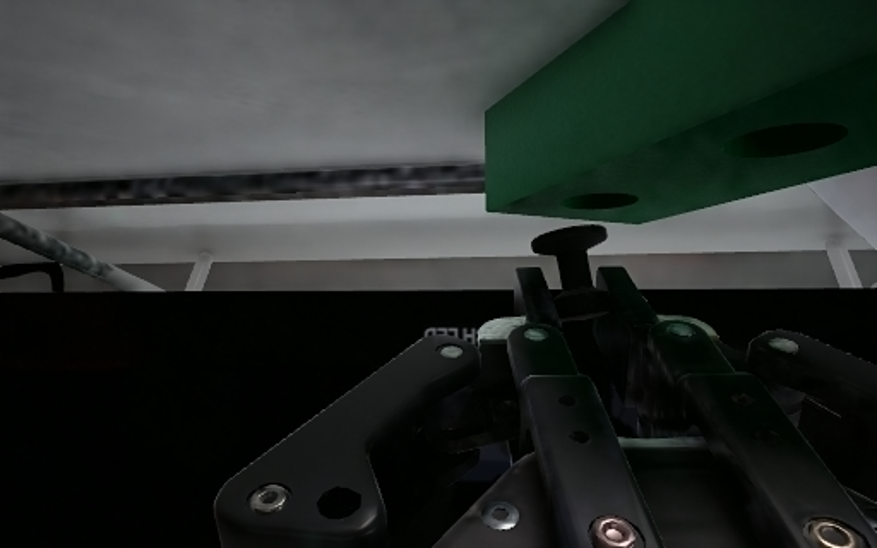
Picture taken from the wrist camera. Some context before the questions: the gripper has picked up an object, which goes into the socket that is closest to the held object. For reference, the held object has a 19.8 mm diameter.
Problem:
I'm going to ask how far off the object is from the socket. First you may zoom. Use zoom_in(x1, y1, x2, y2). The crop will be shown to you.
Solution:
zoom_in(470, 120, 700, 350)
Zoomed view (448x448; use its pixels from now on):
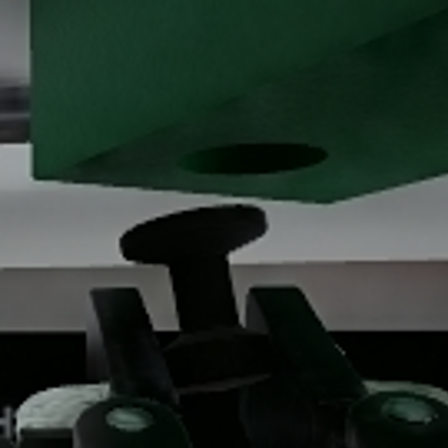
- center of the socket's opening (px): [251, 160]
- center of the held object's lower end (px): [190, 223]
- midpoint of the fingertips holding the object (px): [191, 349]
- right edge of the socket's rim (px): [328, 156]
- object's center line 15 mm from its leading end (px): [210, 331]
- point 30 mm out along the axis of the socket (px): [257, 376]
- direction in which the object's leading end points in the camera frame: [-0.14, -0.97, 0.17]
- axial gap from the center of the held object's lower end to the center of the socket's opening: 9.3 mm
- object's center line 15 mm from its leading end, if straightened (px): [193, 333]
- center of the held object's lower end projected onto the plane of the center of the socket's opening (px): [189, 155]
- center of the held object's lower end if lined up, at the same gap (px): [252, 226]
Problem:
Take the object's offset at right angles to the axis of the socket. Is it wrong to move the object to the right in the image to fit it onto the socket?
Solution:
No
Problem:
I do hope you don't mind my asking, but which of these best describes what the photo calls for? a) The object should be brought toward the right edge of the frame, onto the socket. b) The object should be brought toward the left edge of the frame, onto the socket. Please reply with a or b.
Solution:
a
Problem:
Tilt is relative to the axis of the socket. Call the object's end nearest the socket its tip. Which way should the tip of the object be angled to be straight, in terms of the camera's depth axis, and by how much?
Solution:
Toward the camera, 2°
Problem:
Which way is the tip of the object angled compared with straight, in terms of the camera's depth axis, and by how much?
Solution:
Away from the camera, 2°
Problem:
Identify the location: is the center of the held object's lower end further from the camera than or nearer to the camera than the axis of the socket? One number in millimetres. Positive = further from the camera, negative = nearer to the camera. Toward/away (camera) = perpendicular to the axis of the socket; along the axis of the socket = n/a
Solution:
-4.8
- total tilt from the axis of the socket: 9 deg
